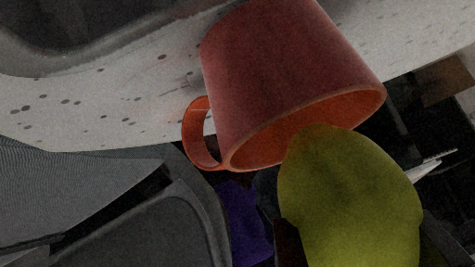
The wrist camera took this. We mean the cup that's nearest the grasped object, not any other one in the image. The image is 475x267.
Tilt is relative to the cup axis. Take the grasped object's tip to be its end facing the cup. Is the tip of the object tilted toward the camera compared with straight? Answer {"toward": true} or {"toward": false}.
{"toward": false}
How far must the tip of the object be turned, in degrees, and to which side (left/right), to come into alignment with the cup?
2 degrees, right
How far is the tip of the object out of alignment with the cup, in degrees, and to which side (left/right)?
2 degrees, left
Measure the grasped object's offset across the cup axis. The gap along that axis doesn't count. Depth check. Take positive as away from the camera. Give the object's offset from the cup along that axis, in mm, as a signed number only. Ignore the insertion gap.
-4.5
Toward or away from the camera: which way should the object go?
Away from the camera
